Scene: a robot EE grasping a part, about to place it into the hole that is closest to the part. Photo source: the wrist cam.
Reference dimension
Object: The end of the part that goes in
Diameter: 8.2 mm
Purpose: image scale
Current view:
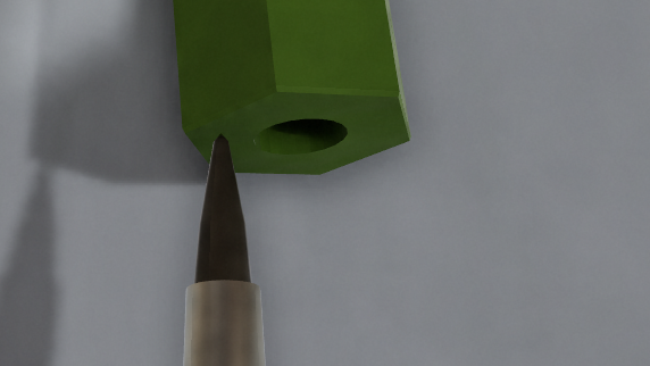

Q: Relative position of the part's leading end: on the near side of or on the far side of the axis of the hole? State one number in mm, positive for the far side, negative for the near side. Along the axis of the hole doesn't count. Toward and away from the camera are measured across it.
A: -7
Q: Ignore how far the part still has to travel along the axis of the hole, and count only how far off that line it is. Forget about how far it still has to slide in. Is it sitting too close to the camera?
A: Yes
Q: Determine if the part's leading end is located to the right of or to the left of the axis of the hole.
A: left
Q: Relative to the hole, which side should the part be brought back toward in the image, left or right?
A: Right
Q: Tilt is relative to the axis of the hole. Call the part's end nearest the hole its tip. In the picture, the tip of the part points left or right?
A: right
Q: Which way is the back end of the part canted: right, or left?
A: It's canted left.
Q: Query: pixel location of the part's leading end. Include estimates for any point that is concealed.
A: x=220, y=133
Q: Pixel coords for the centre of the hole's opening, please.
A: x=300, y=137
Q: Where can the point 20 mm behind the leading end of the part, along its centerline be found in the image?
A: x=223, y=320
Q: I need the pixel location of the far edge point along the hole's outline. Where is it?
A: x=300, y=154
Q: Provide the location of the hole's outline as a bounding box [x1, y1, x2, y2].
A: [254, 118, 347, 154]
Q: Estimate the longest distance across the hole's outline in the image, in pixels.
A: 94 px
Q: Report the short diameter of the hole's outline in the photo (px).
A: 34 px
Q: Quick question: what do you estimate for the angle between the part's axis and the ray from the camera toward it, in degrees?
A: 69°
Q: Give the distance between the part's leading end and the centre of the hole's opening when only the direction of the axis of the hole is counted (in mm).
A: 1 mm
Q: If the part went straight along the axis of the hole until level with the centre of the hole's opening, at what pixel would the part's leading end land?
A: x=220, y=122
